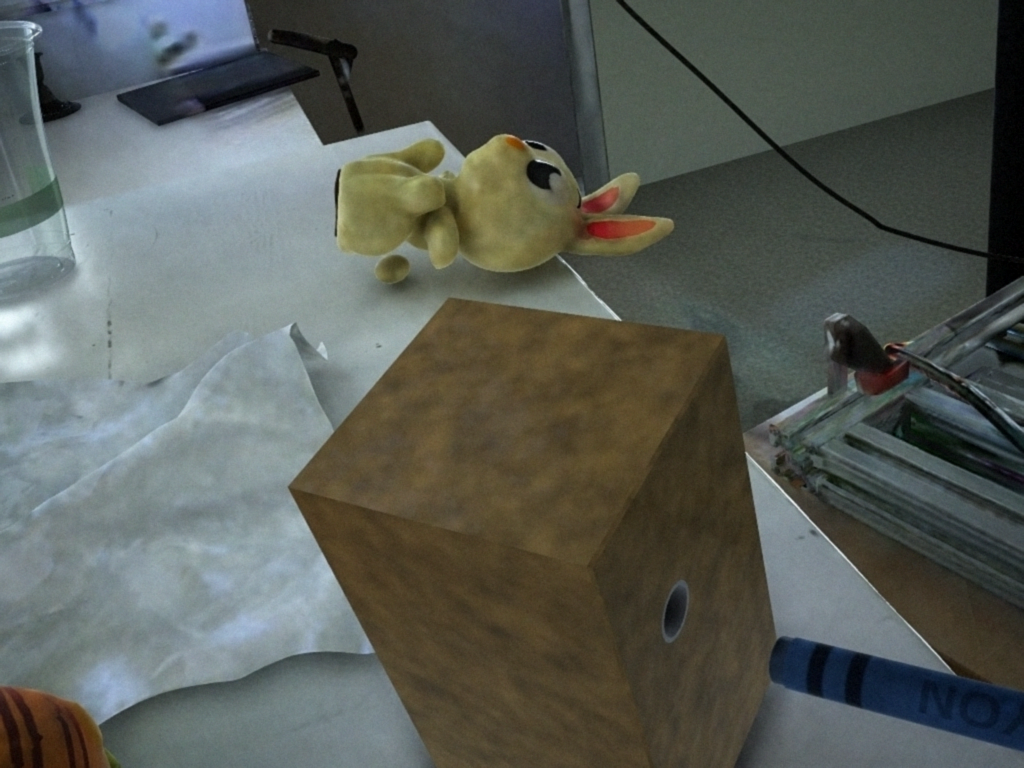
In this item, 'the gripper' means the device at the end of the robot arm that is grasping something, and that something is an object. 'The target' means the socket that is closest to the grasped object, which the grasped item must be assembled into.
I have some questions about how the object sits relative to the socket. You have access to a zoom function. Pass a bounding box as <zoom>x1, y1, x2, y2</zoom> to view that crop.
<zoom>534, 278, 1024, 768</zoom>
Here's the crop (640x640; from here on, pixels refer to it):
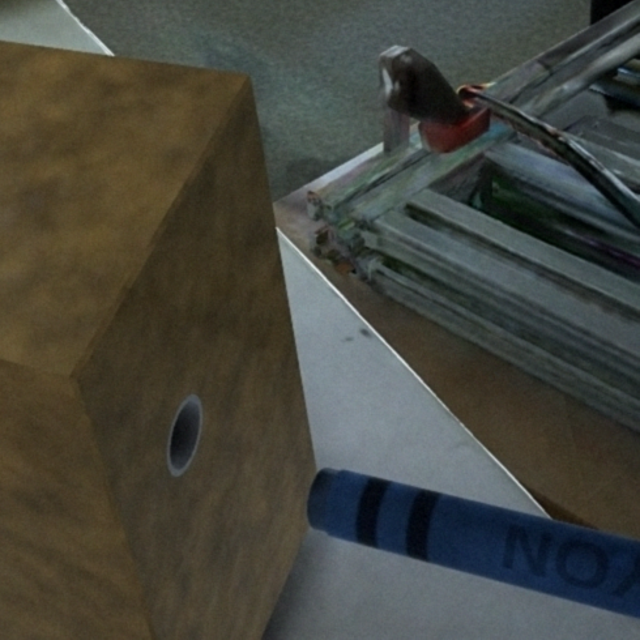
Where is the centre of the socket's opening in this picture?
(185, 435)
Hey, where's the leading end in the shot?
(316, 497)
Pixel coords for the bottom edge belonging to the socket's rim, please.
(176, 470)
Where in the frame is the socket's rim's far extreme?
(197, 439)
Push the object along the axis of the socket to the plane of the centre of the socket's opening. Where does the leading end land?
(174, 456)
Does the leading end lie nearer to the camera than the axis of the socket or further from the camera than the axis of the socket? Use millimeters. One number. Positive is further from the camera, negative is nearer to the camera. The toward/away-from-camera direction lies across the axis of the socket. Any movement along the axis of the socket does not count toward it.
-1.9
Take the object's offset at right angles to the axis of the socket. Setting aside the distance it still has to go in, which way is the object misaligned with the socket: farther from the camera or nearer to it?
Nearer
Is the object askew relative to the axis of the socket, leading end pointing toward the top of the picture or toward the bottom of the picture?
Down
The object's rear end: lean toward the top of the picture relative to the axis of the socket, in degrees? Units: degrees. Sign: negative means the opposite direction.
+2
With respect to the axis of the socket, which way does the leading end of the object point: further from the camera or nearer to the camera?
Further
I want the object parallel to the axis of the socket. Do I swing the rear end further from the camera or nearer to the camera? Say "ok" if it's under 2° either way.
Further
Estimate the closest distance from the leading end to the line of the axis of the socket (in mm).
3.5 mm
